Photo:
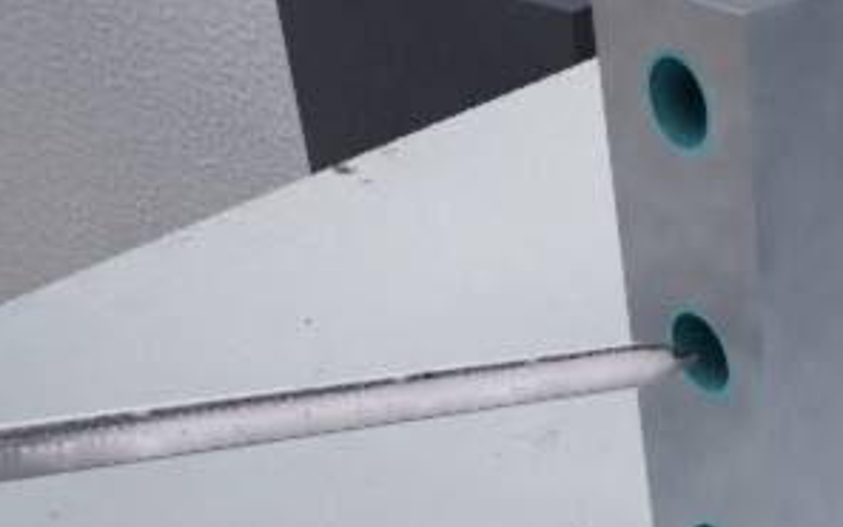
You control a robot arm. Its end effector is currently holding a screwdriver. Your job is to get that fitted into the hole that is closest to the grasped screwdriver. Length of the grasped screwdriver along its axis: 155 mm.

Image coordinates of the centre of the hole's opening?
(699, 353)
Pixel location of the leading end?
(694, 356)
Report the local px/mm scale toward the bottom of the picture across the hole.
10.2
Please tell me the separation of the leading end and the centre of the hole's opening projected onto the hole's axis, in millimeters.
2.1
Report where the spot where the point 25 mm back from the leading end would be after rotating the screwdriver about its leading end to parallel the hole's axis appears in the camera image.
(466, 458)
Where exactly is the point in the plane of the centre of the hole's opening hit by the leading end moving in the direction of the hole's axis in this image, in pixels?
(711, 349)
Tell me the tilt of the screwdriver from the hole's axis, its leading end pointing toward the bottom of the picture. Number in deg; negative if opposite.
14
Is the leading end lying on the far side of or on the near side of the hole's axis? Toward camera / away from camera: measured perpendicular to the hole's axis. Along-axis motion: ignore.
near side
